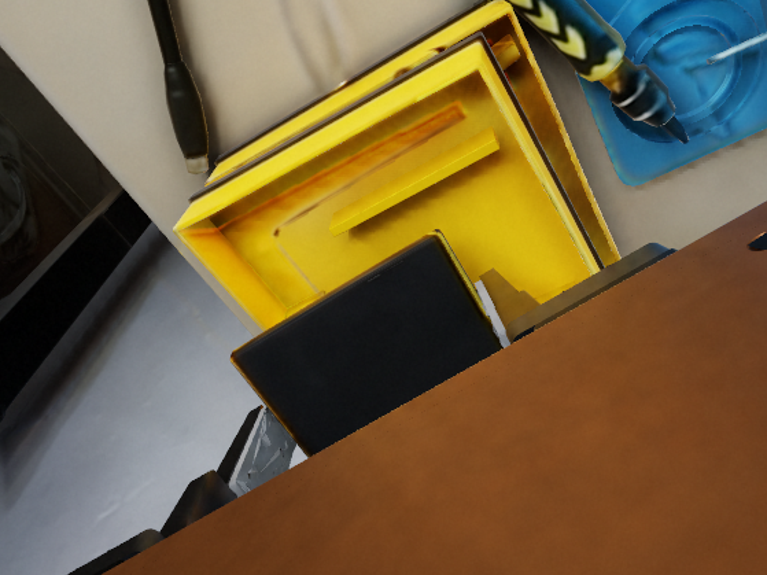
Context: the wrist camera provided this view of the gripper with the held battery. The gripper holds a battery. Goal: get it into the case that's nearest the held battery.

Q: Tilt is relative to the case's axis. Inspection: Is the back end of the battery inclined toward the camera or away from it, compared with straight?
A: The back end is inclined 12° toward the camera.

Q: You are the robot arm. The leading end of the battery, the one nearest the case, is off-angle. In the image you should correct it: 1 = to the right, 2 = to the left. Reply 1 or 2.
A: 1

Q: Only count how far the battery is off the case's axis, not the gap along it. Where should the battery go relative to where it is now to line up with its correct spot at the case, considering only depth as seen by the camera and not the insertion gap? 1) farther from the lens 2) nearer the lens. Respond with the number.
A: 2

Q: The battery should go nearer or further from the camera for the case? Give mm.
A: Nearer, 8 mm.

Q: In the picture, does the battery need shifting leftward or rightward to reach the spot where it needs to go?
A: It needs shifting rightward.

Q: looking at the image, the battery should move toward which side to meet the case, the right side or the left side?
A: the right side
